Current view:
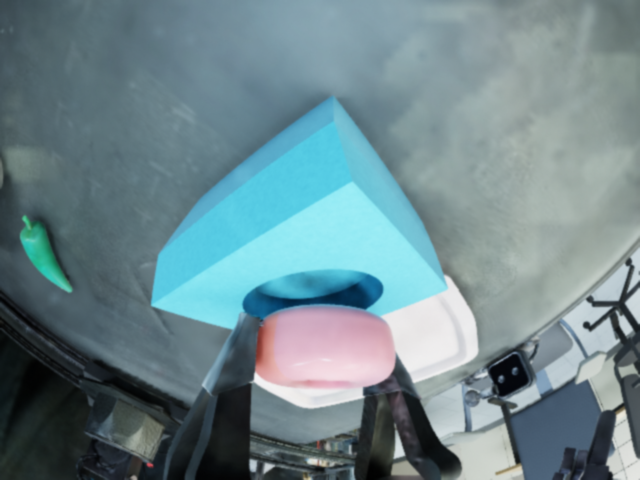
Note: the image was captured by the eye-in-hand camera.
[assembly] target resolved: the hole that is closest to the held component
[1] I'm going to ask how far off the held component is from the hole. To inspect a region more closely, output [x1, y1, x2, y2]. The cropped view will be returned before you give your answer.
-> [220, 150, 480, 410]
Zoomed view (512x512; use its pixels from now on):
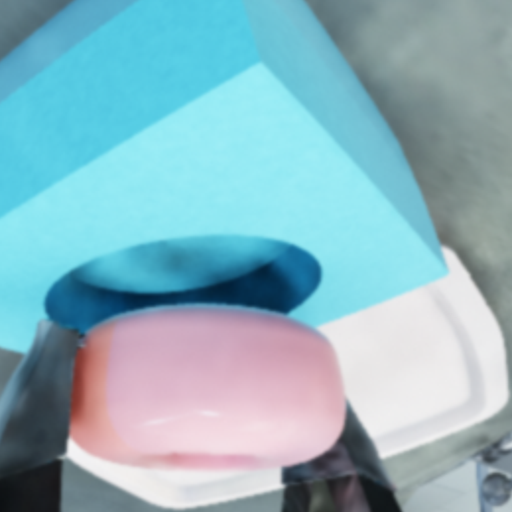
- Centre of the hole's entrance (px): (184, 302)
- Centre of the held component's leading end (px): (204, 342)
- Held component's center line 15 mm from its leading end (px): (203, 409)
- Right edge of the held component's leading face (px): (321, 340)
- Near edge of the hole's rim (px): (174, 238)
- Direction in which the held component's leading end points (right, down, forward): [0.02, -0.82, 0.57]
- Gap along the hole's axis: 9.7 mm
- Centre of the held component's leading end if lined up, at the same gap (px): (190, 343)
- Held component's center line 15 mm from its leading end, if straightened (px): (214, 408)
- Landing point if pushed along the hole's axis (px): (198, 302)
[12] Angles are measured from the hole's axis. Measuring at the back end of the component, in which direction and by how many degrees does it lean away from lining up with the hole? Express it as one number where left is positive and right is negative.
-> +9°
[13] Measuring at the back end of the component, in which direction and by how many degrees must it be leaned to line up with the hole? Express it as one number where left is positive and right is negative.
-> -9°
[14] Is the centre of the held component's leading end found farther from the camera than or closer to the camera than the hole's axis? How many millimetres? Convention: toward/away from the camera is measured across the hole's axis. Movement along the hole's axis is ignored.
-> 1.0 mm farther
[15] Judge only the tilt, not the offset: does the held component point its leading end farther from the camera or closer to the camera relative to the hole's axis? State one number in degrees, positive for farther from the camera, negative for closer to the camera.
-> 1
